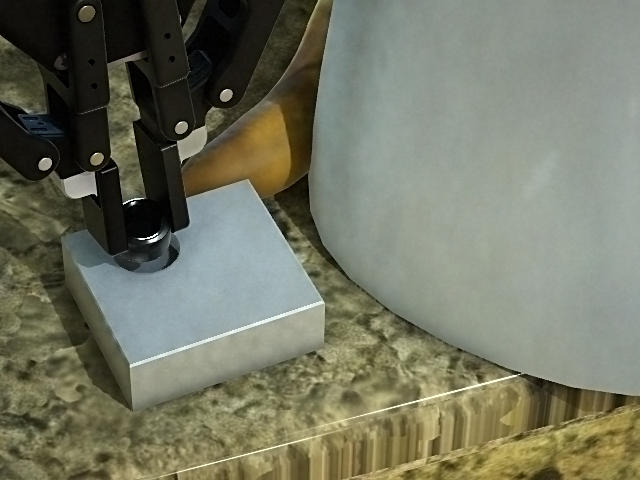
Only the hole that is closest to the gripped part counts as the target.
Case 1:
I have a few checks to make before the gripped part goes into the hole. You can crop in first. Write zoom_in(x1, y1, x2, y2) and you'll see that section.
zoom_in(80, 190, 220, 330)
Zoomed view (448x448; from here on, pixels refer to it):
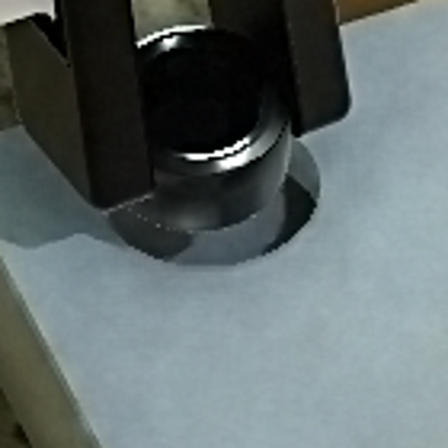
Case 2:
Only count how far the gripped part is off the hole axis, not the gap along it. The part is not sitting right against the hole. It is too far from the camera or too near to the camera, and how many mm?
Too near to the camera, by 4.2 mm.
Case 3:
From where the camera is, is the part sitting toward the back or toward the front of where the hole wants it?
front
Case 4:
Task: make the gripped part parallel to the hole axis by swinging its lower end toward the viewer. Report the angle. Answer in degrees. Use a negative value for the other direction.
10
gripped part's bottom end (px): [195, 159]
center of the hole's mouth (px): [210, 188]
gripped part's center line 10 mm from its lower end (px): [198, 107]
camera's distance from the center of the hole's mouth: 79.4 cm
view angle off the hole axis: 44 deg
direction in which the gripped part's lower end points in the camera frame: [-0.09, 0.56, 0.82]
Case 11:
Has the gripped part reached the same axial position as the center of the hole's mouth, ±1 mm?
no
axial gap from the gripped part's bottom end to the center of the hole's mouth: 9.1 mm
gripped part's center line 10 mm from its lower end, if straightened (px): [191, 95]
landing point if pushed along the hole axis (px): [199, 216]
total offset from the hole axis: 4.4 mm
